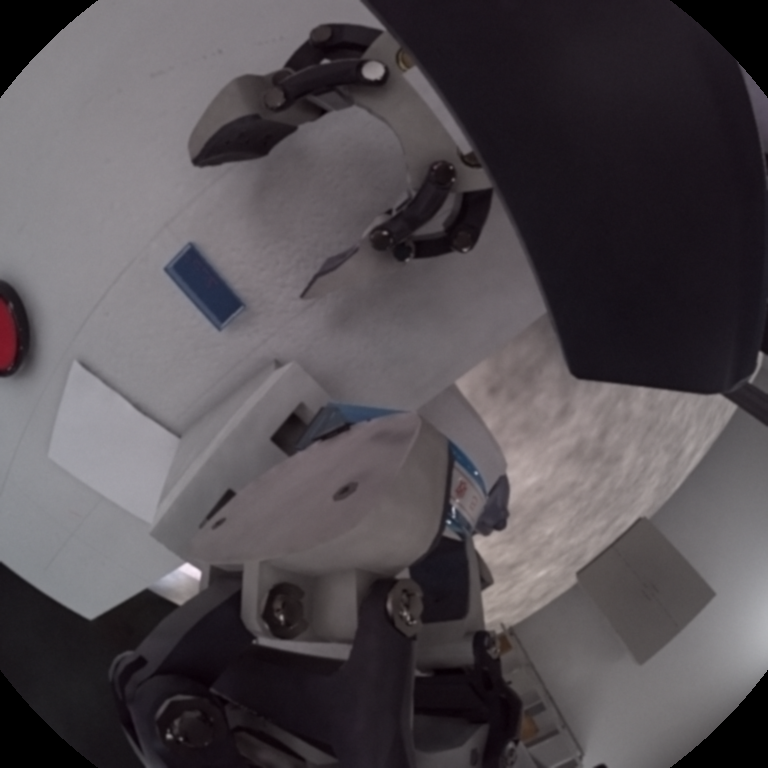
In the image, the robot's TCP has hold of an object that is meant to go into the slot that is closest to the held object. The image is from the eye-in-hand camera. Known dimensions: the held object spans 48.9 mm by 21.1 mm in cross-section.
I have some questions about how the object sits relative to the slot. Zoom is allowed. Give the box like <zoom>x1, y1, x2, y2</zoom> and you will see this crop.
<zoom>230, 270, 530, 570</zoom>
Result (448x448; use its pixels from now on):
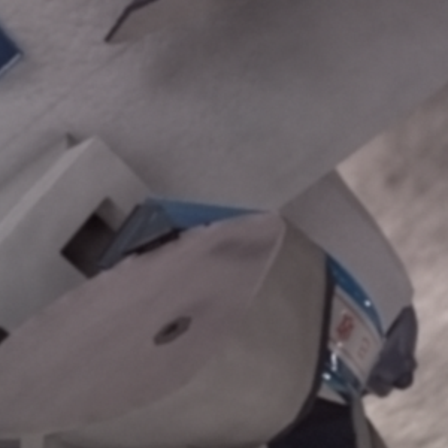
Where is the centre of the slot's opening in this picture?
[142, 278]
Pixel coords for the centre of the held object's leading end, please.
[178, 285]
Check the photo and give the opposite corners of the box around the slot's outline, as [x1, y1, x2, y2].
[58, 195, 215, 352]
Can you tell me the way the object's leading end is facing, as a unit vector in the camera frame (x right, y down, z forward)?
[-0.60, 0.04, 0.80]
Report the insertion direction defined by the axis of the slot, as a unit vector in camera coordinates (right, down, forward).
[-0.55, 0.09, 0.83]
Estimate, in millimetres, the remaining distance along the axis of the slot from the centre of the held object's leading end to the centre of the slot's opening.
25 mm
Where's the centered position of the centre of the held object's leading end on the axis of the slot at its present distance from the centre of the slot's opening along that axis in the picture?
[179, 287]
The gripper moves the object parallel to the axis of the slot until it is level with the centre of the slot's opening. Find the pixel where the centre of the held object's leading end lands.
[141, 275]
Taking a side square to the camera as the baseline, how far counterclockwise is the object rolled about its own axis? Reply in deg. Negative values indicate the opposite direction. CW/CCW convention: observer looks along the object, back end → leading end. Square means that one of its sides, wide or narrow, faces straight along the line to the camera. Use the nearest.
-20
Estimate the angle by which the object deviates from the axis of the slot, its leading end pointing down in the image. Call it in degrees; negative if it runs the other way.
-1
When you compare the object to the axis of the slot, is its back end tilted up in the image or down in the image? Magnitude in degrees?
Down, 1 deg
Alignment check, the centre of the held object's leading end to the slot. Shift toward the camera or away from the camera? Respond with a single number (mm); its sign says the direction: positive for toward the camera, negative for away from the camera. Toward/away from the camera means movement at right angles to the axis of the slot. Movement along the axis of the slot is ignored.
0
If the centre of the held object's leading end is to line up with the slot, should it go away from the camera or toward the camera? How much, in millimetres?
0 mm
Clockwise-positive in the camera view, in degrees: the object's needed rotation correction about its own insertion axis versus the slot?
4°
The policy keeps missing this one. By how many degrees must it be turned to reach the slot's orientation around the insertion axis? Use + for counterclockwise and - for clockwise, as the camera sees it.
-4°
